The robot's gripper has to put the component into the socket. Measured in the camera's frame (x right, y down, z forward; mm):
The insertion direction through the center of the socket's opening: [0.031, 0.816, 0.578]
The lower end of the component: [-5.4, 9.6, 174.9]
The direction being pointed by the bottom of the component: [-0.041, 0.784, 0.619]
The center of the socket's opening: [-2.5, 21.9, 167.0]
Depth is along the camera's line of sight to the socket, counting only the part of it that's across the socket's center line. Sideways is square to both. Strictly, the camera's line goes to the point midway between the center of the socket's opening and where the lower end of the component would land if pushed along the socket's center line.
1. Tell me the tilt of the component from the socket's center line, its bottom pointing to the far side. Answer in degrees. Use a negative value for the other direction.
3
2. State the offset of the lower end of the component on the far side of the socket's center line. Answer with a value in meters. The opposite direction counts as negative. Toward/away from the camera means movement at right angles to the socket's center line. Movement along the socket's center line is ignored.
0.0137
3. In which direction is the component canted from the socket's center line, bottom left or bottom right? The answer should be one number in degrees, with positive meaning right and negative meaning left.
-4
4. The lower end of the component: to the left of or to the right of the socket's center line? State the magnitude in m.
Left, 0.0019 m
